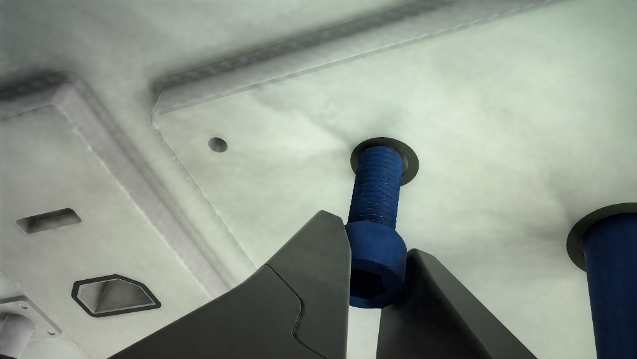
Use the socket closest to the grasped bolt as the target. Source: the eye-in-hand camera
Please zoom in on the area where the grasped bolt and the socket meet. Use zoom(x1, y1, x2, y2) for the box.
zoom(270, 80, 500, 310)
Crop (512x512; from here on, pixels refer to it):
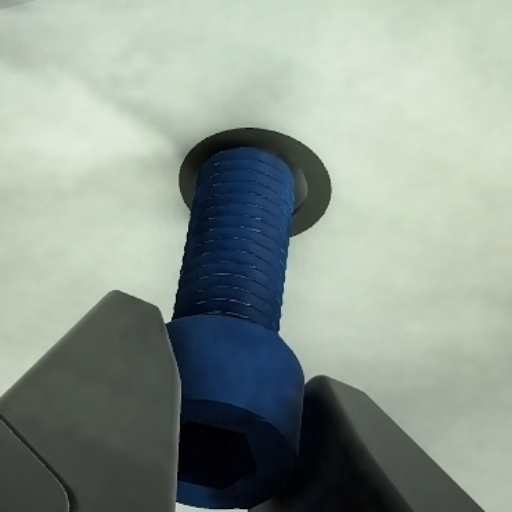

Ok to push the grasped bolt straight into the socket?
No. Shift the grasped bolt 0.7 mm to the right and 1.5 mm away from the viewer. Then slide it straight in.

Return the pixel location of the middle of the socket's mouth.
[254, 186]

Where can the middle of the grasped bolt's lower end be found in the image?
[245, 183]

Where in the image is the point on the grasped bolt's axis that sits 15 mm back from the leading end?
[226, 317]

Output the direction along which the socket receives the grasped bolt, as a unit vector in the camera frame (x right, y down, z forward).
[0.16, -0.68, 0.71]

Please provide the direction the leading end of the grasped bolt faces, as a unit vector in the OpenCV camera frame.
[0.16, -0.69, 0.70]

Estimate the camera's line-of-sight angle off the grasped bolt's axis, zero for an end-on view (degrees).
43.0

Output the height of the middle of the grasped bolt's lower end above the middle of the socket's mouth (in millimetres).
1.5

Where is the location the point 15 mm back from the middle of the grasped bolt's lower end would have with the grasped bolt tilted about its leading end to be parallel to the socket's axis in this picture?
[226, 316]

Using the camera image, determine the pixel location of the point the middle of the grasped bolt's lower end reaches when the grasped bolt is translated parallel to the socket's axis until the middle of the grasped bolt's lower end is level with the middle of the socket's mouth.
[247, 171]

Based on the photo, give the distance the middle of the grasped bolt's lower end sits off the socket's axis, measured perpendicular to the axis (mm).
1.7
